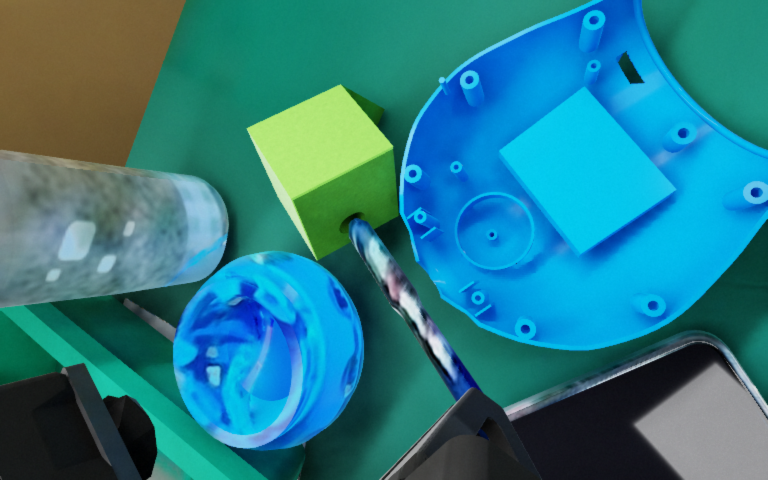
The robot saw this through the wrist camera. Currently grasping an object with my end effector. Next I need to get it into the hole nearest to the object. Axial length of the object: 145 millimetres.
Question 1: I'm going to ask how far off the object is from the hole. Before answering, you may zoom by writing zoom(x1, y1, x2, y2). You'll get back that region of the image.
zoom(290, 200, 410, 320)
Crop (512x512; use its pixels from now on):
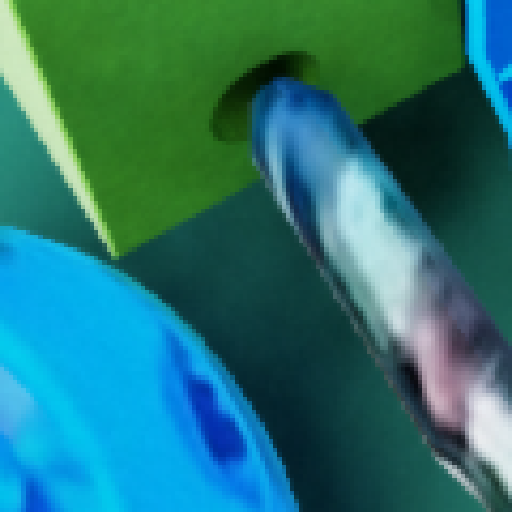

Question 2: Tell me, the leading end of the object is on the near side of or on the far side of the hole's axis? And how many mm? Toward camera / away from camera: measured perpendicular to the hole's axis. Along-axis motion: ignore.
4 mm to the near side

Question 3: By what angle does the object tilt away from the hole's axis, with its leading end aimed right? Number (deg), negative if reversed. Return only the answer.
1

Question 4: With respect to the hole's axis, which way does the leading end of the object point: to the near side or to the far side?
far side

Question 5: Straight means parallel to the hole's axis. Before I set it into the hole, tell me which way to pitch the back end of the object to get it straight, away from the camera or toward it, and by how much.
Away from the camera by 6°

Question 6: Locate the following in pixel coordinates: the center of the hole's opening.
[265, 98]

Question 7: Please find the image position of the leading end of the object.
[272, 95]

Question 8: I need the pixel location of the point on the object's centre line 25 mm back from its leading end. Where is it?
[371, 245]

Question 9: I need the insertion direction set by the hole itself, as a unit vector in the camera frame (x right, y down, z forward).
[-0.52, -0.72, 0.47]

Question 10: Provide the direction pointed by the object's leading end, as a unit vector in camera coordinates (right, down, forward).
[-0.47, -0.68, 0.56]

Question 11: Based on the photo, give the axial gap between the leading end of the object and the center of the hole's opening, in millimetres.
3

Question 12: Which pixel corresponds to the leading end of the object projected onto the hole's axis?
[276, 113]

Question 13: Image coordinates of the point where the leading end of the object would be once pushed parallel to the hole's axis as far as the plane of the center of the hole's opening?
[261, 79]
